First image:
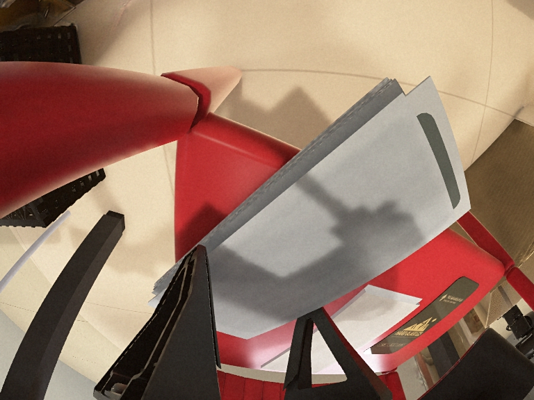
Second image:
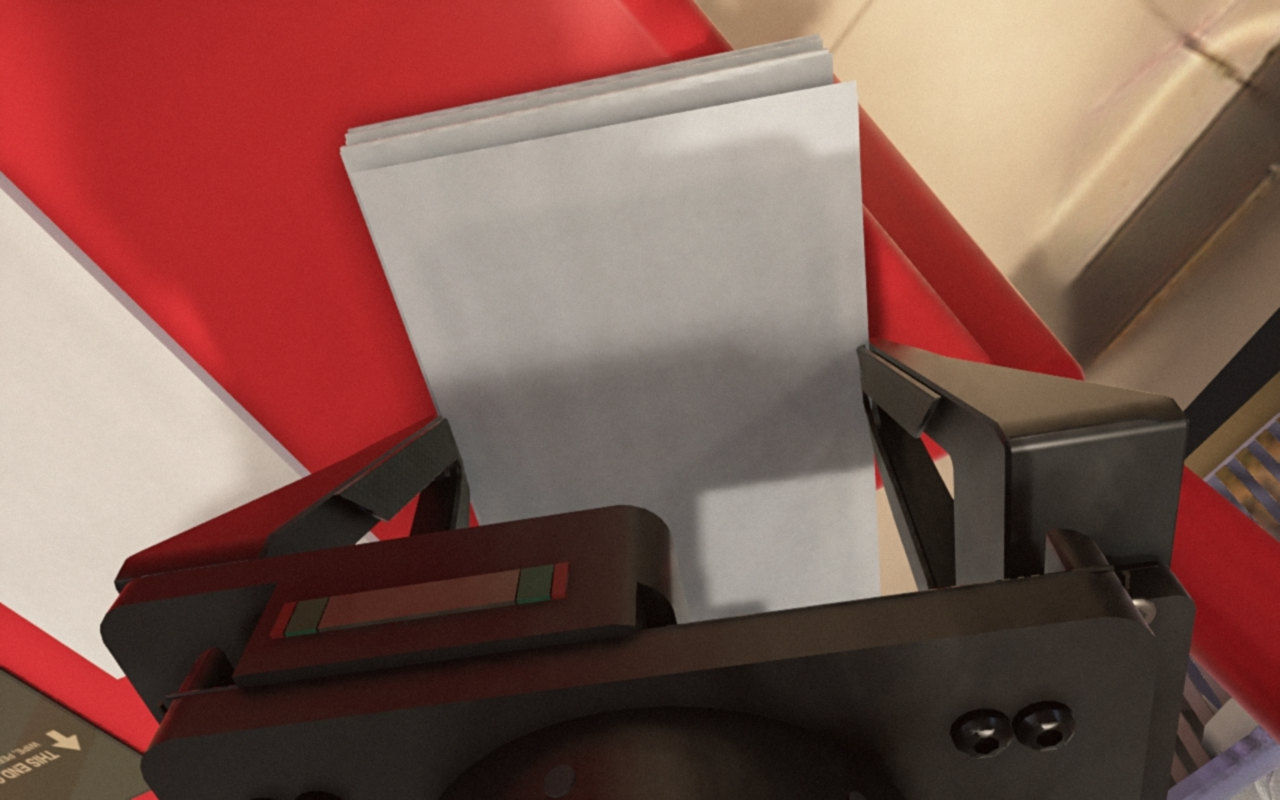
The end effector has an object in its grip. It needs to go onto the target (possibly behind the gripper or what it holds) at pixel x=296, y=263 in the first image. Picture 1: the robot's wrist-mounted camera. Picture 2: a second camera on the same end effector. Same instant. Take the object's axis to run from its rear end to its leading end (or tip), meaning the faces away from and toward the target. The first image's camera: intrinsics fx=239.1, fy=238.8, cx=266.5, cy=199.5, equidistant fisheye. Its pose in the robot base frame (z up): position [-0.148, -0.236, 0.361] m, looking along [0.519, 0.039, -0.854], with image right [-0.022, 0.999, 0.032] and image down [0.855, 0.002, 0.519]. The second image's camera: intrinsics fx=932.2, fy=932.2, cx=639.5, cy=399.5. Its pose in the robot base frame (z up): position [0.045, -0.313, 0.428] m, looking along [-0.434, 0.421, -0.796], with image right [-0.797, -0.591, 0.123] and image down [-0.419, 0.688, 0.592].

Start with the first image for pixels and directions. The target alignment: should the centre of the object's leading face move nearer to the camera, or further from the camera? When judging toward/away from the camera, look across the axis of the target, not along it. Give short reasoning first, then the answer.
The first image: leading end at [305, 268], target at [296, 263]
The second image: leading end at [678, 527], target at [661, 482]
Let g be the gap along the axis, d the offset away from the first image's camera, and s the offset to the right in the first image
s ≈ 4.1 mm
In the first image it looks 3.3 mm out along the axis: 0.74 g + 0.68 d - 0.01 s = 3.3
In the second image it looks 10.3 mm out along the axis: 0.67 g - 0.4 d + 0.62 s = 10.3
Solving: g = 8.8 mm, d = -4.7 mm
Answer: further

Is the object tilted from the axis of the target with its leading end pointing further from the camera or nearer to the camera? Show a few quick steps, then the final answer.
If it were straight, the object would be seen about 49° from end-on
It's seen about 56° from end-on
Its rear end leans 56 - 49 = 7° further from the camera, so its leading end points nearer to the camera
Answer: nearer

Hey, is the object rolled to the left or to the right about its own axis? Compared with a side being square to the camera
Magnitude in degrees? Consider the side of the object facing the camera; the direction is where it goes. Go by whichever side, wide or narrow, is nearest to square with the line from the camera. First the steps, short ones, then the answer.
Across its leading end, its midline runs from [202, 323] to [459, 157]
Square to the camera, that would run from [151, 293] to [455, 223]
So it's rolled about 30° to the left
Answer: left, 30 deg

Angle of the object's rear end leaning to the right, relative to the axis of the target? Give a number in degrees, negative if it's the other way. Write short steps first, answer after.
Leading end at [305, 268]
10 mm back along its center line: [309, 286]
If it were straight, that would be at [308, 284]
The difference has a component of 0.3 px to the right
At about 2.18 px/mm, that's 0.3 / 2.18 = 0.1 mm
Its rear end leans asin(0.1 / 10) = 1° that way, so its leading end points to the left
Answer: 1
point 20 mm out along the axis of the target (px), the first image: [301, 294]
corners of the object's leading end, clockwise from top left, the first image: [148, 301], [429, 75], [470, 207], [247, 337]
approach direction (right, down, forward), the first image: [-0.03, -0.52, 0.85]
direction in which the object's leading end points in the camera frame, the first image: [-0.07, -0.61, 0.79]
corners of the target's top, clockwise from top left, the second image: [336, 152], [836, 51], [854, 679], [557, 739]
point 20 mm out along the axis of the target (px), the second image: [675, 547]
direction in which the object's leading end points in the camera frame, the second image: [-0.01, -0.57, 0.82]
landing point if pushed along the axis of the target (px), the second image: [672, 500]
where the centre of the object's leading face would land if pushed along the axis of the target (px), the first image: [302, 256]
